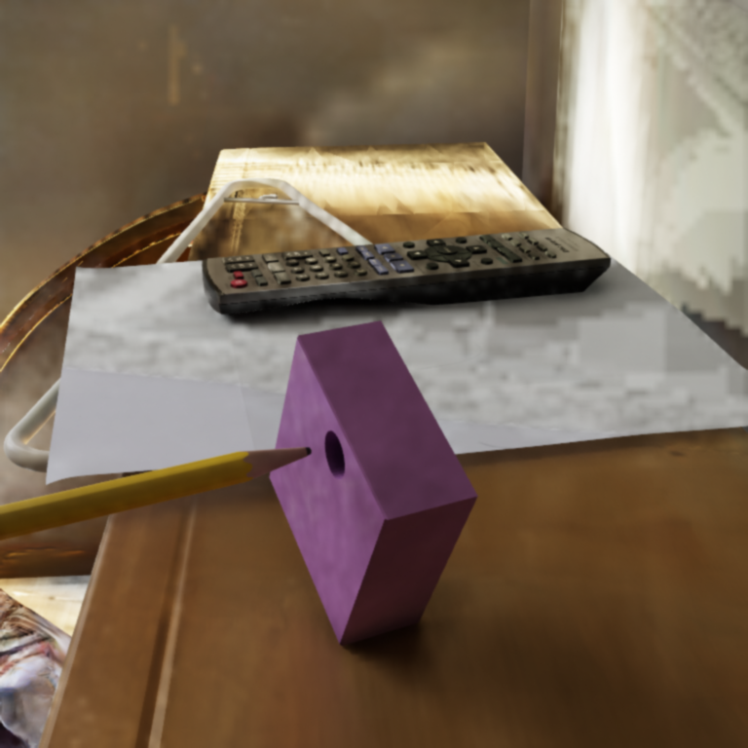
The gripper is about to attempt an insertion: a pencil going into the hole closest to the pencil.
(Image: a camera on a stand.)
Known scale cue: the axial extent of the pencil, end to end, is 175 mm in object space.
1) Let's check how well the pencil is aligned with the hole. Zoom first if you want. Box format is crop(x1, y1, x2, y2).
crop(160, 350, 380, 570)
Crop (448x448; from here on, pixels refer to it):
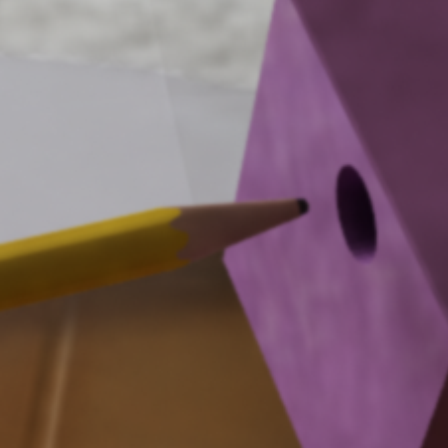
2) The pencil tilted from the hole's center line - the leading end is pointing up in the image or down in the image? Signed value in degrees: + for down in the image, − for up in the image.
0
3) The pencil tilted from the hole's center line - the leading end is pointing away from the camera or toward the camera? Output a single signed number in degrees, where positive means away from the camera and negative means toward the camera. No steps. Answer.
-1
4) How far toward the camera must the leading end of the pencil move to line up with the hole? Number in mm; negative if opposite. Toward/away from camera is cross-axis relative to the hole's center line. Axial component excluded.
-0.5
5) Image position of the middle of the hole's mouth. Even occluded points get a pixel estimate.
[356, 215]
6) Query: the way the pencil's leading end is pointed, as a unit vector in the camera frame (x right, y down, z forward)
[0.91, -0.19, 0.37]
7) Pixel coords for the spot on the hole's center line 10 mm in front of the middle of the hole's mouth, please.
[277, 233]
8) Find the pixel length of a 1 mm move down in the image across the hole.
8.5
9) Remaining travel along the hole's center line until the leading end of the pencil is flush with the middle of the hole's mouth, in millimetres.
5.6 mm
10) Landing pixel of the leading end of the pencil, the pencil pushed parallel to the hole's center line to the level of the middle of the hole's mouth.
[352, 195]
